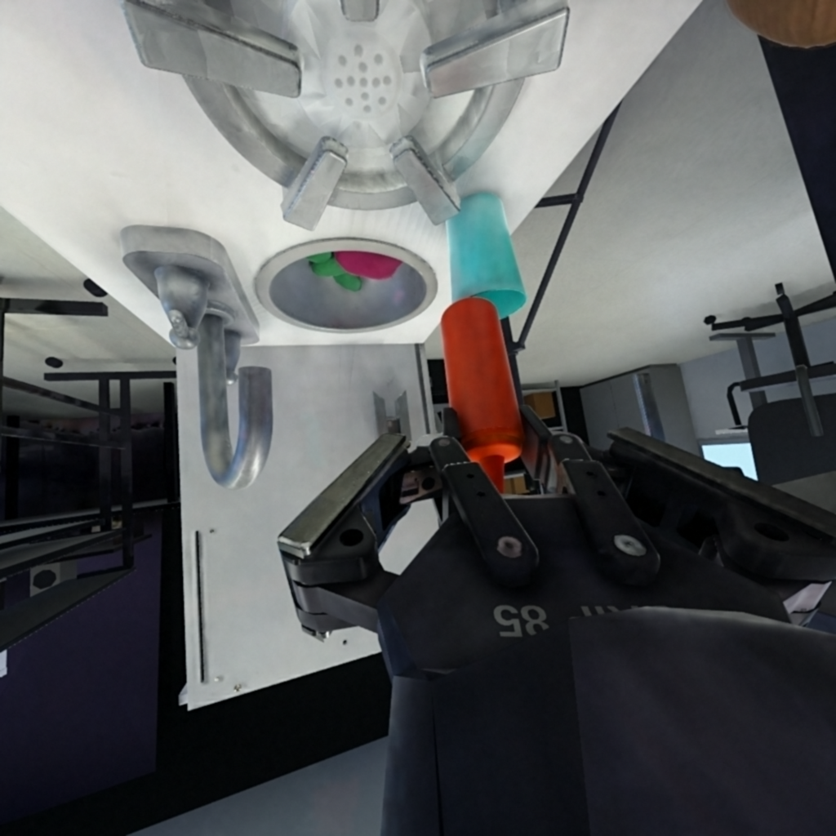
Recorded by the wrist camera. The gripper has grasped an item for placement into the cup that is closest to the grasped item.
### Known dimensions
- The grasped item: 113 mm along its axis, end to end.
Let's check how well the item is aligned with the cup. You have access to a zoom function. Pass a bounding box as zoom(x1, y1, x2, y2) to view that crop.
zoom(320, 230, 600, 510)
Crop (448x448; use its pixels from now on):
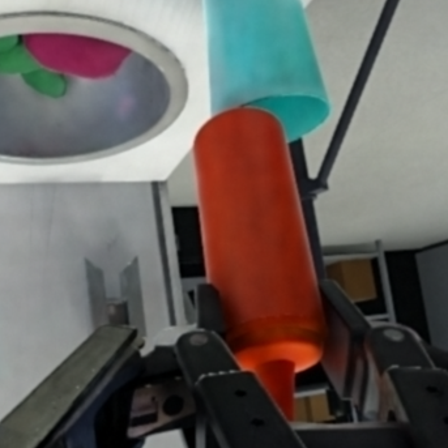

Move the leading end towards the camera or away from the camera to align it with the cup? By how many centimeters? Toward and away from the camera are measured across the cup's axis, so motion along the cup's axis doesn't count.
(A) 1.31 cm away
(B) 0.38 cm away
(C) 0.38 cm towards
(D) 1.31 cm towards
A

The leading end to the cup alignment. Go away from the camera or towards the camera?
away

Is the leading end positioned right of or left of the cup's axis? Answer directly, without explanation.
left

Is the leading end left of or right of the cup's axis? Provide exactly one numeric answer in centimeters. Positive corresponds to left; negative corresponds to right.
1.33

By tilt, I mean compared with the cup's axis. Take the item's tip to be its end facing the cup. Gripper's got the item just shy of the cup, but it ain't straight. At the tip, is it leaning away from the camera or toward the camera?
Away

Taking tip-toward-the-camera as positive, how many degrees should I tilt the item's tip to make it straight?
23 degrees
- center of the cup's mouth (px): [269, 124]
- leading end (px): [237, 142]
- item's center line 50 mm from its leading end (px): [254, 248]
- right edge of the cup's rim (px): [328, 111]
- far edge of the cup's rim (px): [271, 146]
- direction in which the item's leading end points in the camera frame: [-0.04, -0.88, 0.48]
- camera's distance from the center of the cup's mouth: 22.5 cm
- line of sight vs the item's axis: 45°
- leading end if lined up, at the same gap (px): [273, 147]
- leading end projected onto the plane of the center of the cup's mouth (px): [234, 118]
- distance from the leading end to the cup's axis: 1.87 cm
